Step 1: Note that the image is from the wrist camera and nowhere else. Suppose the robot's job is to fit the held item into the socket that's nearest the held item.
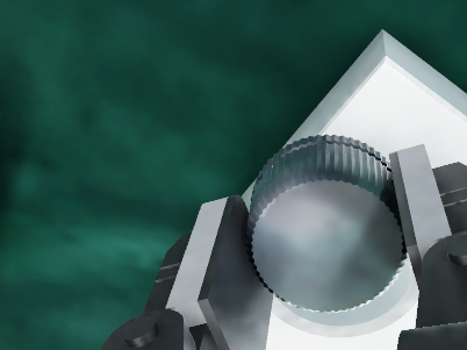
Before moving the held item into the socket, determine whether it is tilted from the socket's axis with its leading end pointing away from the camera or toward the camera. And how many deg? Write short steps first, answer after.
If it were straight, the held item would be seen about 33° from end-on
It's seen about 26° from end-on
Its tail end leans 33 - 26 = 7° toward the camera, so its leading end points away from the camera
=> 7° away
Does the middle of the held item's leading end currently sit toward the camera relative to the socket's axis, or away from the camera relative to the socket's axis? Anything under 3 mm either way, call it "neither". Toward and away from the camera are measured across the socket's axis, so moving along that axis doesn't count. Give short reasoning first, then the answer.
Leading end at (328, 205), socket at (339, 271)
Gap along the axis ≈ 3.5 mm
Pushed straight in, it lands at (328, 196)
Its miss has a component of 74.7 px toward the camera
Scale that way ≈ 3.99 px/mm
Offset = 74.7 / 3.99 = 18.7 mm
=> Toward
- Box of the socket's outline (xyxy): [266, 210, 411, 325]
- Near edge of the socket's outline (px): (340, 210)
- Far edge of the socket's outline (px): (338, 326)
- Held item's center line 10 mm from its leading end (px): (327, 229)
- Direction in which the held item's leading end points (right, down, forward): [0.00, -0.44, 0.90]
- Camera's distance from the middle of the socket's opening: 16.6 cm
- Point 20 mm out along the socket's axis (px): (339, 335)
